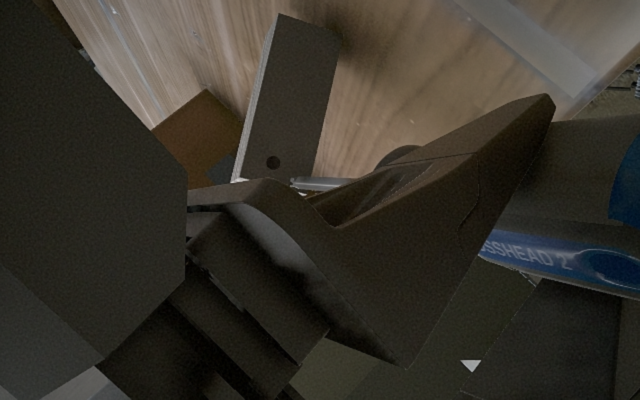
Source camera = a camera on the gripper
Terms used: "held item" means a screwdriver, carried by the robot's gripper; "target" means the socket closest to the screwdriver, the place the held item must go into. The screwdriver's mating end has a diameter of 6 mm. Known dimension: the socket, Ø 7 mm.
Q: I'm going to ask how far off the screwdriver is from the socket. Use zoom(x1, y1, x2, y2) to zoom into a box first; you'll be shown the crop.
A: zoom(240, 130, 340, 230)
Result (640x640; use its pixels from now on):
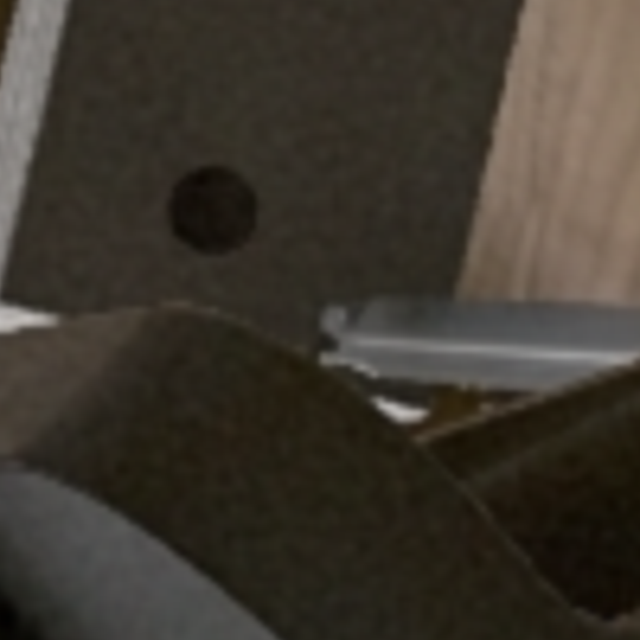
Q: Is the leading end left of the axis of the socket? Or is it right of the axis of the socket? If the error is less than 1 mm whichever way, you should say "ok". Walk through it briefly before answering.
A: Leading end at x=329, y=332, socket at x=213, y=210
Gap along the axis ≈ 5.1 mm
Pushed straight in, it lands at x=315, y=337
Its miss has a component of 102.5 px right
Scale that way ≈ 12.85 px/mm
Offset = 102.5 / 12.85 = 8.0 mm
Answer: Right
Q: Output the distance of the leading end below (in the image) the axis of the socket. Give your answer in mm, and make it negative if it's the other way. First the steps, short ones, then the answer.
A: Leading end at x=329, y=332, socket at x=213, y=210
Gap along the axis ≈ 5.1 mm
Pushed straight in, it lands at x=315, y=337
Its miss has a component of 124.5 px down in the image
Scale that way ≈ 13.05 px/mm
Offset = 124.5 / 13.05 = 9.5 mm
Answer: 9.5
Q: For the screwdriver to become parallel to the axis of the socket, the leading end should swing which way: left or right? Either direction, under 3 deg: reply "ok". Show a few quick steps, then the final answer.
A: Leading end at x=329, y=332
50 mm back along its center line: x=592, y=352
If it were straight, that would be at x=503, y=276
The difference has a component of 91.8 px right
At about 15.31 px/mm, that's 91.8 / 15.31 = 6.0 mm
Its tail end leans asin(6.0 / 50) = 7° that way, so its leading end points left
Answer: Right
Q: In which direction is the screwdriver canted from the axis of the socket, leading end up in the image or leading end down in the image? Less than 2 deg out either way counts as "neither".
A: Up
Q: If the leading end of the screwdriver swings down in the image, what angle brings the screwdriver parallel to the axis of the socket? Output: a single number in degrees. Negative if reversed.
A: 5
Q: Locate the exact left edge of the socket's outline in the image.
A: x=167, y=208
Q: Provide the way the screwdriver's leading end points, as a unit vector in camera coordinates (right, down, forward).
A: [-0.38, -0.05, 0.92]
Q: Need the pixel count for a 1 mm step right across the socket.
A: 12.9
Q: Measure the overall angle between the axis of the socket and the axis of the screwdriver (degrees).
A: 9 deg
